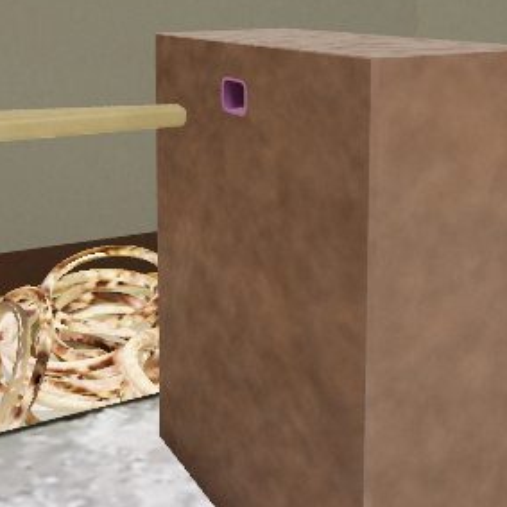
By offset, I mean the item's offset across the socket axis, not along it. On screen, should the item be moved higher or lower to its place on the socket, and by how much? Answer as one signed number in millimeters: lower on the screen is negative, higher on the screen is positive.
+1.9 mm
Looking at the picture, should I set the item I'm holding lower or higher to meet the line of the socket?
higher
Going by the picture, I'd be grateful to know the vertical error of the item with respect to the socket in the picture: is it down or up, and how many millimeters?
Down, 1.9 mm
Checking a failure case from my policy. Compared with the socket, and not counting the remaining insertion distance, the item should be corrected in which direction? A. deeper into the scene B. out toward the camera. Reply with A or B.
B
